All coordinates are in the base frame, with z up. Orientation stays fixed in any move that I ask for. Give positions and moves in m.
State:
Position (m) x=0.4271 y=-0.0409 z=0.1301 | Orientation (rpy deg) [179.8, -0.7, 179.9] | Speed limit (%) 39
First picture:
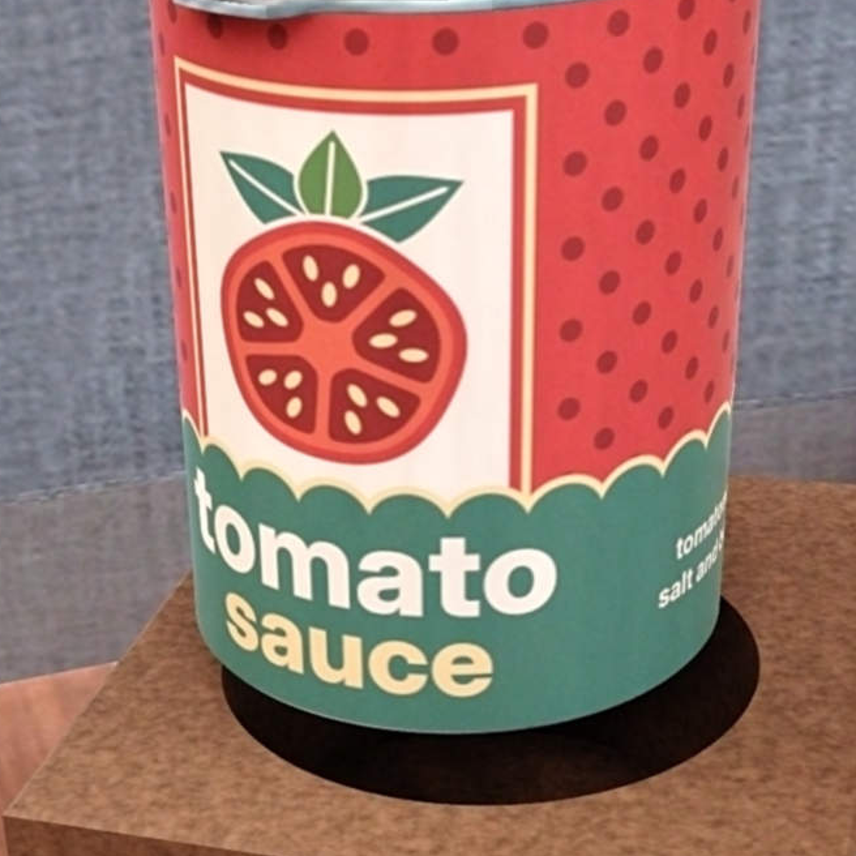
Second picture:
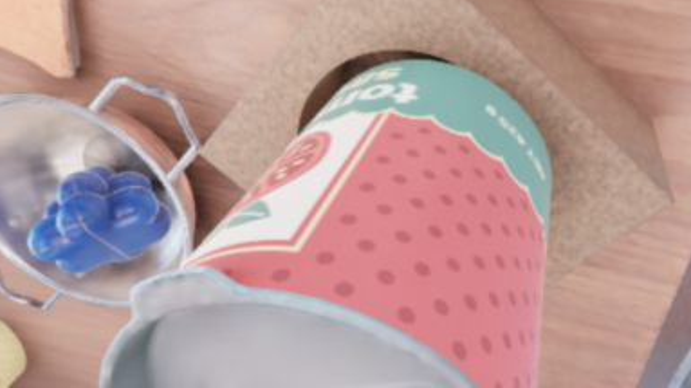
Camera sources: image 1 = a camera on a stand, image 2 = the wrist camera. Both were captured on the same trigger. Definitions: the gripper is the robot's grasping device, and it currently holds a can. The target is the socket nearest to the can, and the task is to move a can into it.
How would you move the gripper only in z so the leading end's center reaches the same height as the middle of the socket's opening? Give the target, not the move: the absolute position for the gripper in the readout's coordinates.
x=0.4271 y=-0.0409 z=0.1255
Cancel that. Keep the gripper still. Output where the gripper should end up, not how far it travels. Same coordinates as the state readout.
x=0.4271 y=-0.0409 z=0.1301
